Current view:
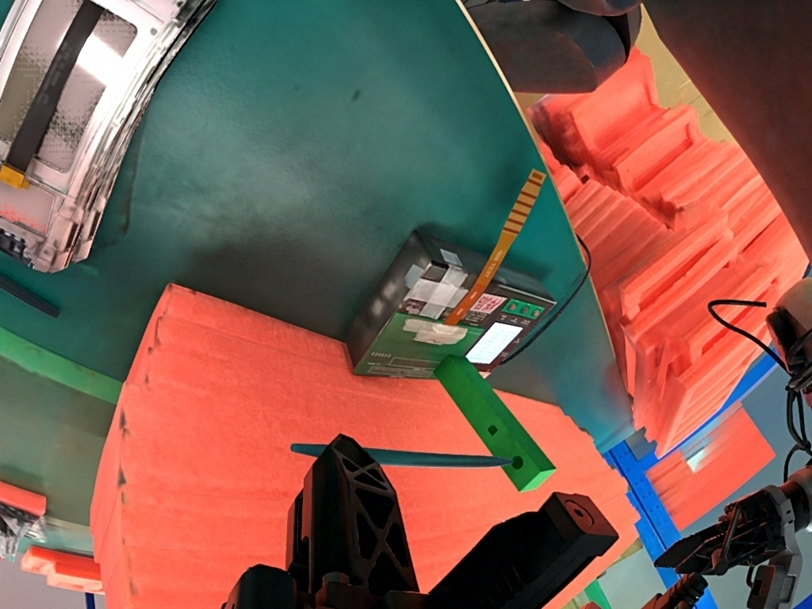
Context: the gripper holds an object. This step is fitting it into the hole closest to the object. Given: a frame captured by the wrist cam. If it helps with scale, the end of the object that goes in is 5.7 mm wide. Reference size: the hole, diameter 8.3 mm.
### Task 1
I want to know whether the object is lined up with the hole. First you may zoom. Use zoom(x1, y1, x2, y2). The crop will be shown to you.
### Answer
zoom(470, 390, 570, 490)
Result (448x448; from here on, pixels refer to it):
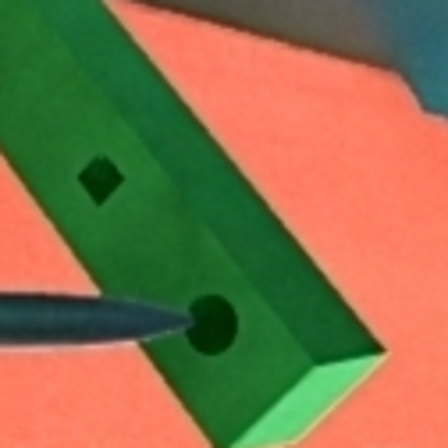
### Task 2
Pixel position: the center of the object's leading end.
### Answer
(189, 321)
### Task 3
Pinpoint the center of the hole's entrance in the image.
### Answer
(210, 324)
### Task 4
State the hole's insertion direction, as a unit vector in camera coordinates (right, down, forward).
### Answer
[0.73, 0.25, 0.63]
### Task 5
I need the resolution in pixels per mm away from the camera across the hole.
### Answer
6.5
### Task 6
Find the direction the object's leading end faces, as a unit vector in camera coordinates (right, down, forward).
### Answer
[0.74, 0.30, 0.61]
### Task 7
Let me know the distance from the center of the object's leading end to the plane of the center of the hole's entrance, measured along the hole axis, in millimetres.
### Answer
5 mm
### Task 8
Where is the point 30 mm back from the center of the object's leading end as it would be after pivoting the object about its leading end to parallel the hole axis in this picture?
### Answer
(50, 334)
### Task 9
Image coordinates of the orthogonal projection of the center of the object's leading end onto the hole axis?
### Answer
(190, 327)
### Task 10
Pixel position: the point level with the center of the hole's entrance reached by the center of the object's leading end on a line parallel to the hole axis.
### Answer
(209, 318)
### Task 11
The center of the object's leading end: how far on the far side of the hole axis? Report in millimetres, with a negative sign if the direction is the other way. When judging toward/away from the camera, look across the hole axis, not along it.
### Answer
0
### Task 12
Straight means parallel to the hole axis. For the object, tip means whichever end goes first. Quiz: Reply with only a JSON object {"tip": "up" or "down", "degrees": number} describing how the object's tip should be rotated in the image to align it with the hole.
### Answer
{"tip": "up", "degrees": 3}
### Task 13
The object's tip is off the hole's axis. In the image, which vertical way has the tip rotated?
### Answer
Down
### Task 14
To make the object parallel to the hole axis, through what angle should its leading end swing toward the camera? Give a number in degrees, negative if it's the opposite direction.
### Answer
0
